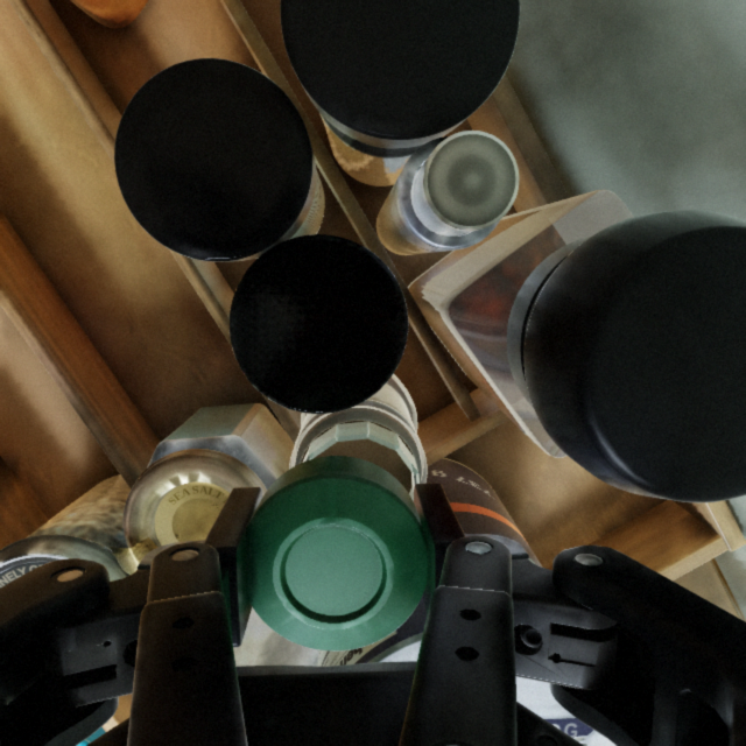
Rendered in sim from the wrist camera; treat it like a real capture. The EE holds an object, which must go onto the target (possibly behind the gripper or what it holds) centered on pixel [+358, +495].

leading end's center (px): [337, 535]
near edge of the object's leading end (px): [338, 454]
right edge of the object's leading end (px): [421, 536]
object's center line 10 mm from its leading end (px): [335, 555]
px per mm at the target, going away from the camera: 3.5
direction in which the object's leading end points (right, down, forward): [-0.02, -0.18, 0.98]
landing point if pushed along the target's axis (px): [339, 502]
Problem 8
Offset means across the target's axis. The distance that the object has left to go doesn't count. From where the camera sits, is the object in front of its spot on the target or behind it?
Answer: behind
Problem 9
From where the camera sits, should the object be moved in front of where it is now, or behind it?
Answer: in front
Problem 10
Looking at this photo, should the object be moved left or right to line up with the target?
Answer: It should be moved right.
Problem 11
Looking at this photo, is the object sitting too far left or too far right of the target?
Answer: It's sitting too far left.
